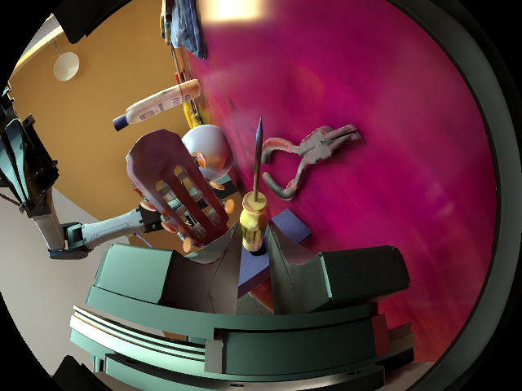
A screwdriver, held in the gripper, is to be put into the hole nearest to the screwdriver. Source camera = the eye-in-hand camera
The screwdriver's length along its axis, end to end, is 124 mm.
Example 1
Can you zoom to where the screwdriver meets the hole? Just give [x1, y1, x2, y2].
[200, 190, 300, 290]
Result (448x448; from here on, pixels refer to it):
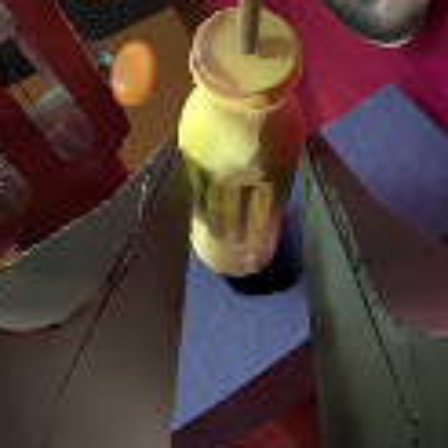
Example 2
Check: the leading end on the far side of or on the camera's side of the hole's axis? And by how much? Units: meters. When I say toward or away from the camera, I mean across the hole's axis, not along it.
0.0012 m to the far side
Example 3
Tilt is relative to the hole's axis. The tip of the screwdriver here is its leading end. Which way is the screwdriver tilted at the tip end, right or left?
Left
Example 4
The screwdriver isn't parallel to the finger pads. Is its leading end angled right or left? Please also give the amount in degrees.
3 deg left
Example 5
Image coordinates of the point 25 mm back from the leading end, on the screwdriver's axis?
(238, 184)
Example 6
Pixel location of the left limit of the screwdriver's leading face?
(193, 246)
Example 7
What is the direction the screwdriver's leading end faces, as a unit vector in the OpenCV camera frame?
[-0.06, 0.61, 0.79]
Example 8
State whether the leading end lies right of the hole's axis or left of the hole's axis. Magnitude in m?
0.0046 m left
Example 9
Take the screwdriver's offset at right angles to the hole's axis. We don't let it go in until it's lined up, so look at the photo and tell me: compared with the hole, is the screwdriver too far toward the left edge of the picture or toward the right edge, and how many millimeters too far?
Toward the left edge, 4.6 mm
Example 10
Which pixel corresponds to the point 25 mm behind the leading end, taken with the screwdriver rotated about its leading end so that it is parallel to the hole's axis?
(219, 180)
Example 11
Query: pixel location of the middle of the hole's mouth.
(261, 252)
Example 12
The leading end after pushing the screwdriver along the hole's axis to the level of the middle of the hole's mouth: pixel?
(238, 252)
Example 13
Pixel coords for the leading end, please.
(235, 239)
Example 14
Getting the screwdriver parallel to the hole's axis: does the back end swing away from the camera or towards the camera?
away
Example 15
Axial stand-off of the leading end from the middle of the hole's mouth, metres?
0.0067 m
